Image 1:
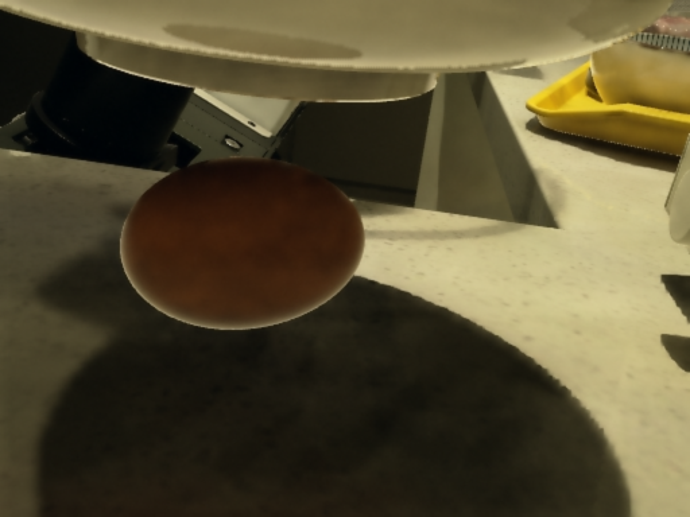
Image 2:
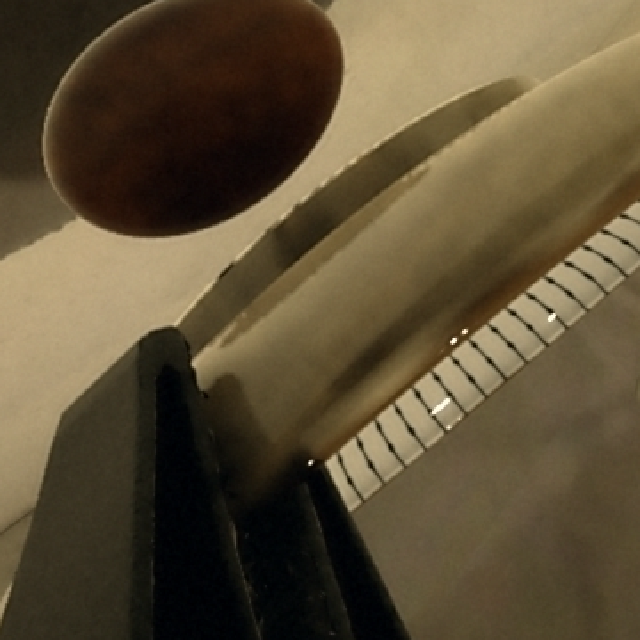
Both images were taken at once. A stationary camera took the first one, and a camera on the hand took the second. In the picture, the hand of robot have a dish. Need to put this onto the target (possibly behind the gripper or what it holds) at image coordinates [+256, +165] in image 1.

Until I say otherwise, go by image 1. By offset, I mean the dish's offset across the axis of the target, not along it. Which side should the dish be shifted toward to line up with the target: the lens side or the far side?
the lens side

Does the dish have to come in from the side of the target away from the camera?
Yes

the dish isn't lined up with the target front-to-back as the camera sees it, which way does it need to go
forward, toward the camera

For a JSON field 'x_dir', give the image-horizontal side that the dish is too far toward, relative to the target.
left

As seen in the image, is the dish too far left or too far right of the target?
Too far left

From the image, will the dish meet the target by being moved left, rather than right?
No
